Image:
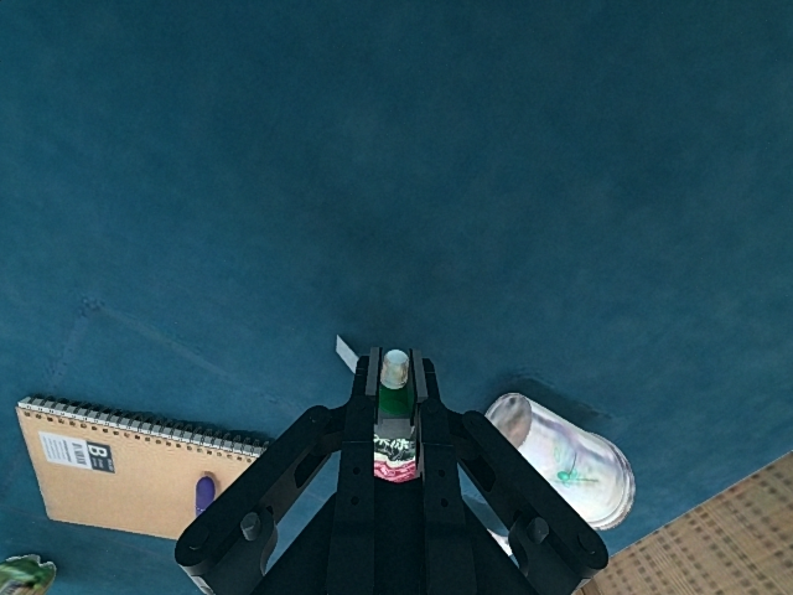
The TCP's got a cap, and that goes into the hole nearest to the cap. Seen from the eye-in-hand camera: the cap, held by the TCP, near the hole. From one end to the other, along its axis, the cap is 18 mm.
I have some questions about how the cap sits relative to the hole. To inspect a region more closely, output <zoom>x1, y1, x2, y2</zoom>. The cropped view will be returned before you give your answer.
<zoom>330, 320, 460, 450</zoom>
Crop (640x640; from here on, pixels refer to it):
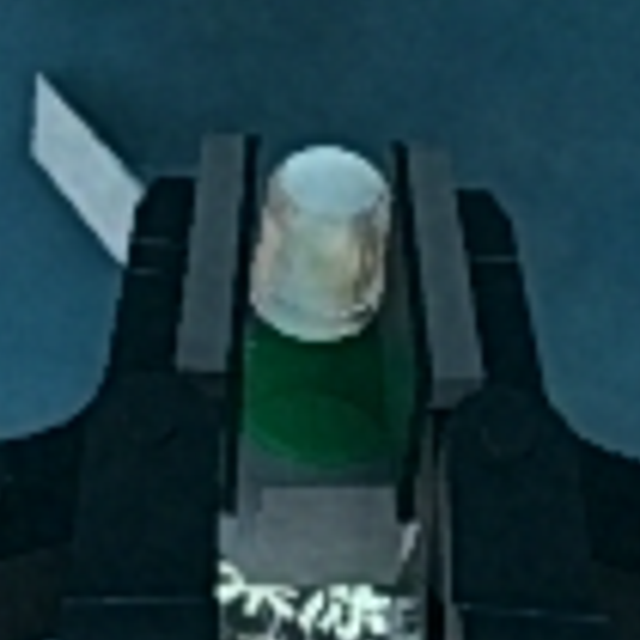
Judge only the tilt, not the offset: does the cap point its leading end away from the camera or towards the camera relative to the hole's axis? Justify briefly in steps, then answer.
Leading end at x=314, y=290
10 mm back along its center line: x=324, y=230
If it were straight, that would be at x=325, y=224
The difference has a component of 5.1 px towards the camera
At about 5.29 px/mm, that's 5.1 / 5.29 = 1.0 mm
Its back end leans asin(1.0 / 10) = 6° that way, so its leading end points away from the camera
Answer: Away
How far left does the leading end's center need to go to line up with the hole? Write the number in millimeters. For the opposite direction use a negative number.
-3.0
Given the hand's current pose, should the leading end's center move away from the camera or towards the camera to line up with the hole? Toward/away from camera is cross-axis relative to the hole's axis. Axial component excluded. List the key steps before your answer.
Leading end at x=314, y=290, hole at x=323, y=388
Gap along the axis ≈ 6.6 mm
Pushed straight in, it lands at x=308, y=331
Its miss has a component of 52.5 px away from the camera
Scale that way ≈ 5.93 px/mm
Offset = 52.5 / 5.93 = 8.9 mm
Answer: Towards
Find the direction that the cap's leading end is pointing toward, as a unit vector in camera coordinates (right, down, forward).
[-0.12, 0.86, 0.49]
